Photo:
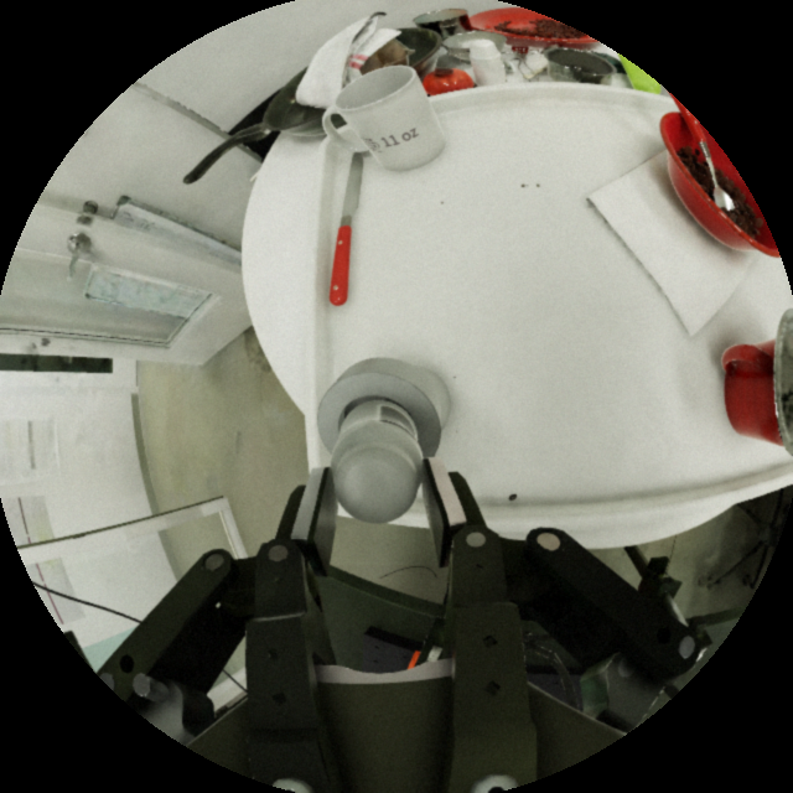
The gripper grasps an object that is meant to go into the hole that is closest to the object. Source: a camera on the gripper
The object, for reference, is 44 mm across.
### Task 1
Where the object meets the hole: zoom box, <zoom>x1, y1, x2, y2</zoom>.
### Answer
<zoom>270, 350, 520, 600</zoom>
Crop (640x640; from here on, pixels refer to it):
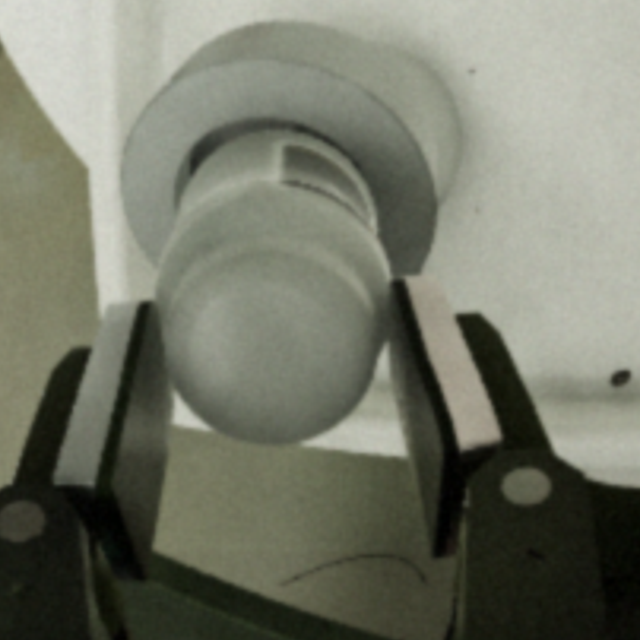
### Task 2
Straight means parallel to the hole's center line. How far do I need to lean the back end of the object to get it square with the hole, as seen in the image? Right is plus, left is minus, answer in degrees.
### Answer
-4°
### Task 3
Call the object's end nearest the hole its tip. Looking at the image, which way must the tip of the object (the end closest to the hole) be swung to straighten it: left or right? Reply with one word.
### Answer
right
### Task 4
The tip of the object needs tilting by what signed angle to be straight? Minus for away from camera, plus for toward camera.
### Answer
+21°
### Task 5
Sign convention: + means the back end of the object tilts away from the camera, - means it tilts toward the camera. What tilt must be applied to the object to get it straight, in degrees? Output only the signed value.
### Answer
+21
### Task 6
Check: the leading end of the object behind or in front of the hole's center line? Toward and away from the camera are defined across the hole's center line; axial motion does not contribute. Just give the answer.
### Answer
in front
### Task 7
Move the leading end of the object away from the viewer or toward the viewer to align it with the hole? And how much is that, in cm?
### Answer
0.25 cm away
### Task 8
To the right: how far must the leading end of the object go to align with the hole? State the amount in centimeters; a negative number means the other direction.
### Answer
-0.24
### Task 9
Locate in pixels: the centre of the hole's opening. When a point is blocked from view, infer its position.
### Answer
x=272, y=211
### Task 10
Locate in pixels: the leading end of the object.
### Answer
x=277, y=228
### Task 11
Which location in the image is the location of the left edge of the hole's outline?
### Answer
x=176, y=176
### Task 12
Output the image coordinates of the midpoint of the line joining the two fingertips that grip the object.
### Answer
x=274, y=327
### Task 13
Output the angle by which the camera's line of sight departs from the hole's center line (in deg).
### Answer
34
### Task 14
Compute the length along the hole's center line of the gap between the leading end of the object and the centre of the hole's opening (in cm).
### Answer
0.92
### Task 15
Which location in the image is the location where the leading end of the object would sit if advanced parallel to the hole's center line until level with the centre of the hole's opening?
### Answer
x=284, y=207
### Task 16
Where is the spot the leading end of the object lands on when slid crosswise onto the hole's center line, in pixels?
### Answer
x=264, y=233
